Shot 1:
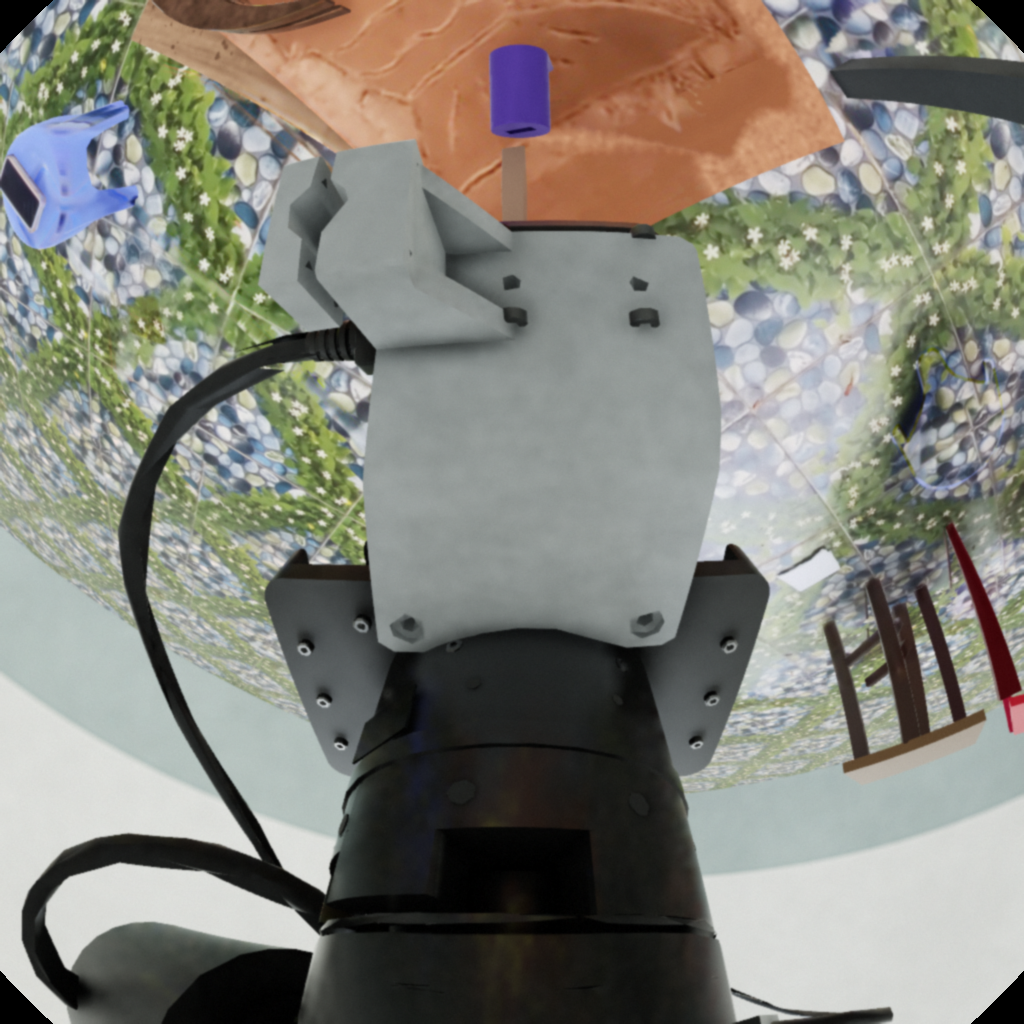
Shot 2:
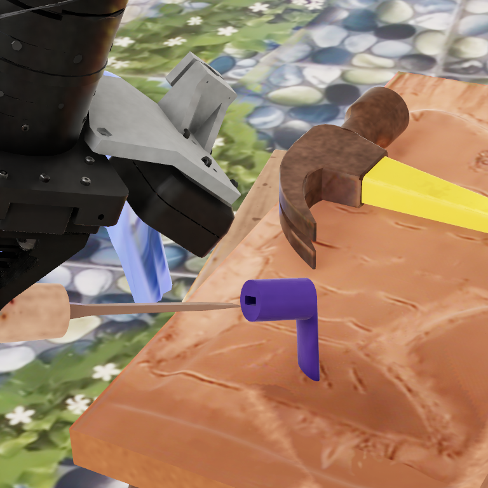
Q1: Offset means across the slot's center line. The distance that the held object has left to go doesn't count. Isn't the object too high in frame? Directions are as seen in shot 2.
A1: No

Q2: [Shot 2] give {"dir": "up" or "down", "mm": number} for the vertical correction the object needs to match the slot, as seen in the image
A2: {"dir": "up", "mm": 1.6}

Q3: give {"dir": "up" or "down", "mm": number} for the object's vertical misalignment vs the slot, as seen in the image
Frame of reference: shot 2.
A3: {"dir": "down", "mm": 1.6}

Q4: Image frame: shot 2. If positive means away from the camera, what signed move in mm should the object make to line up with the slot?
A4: -4.2 mm

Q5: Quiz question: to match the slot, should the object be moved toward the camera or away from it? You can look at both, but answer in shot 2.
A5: Toward it
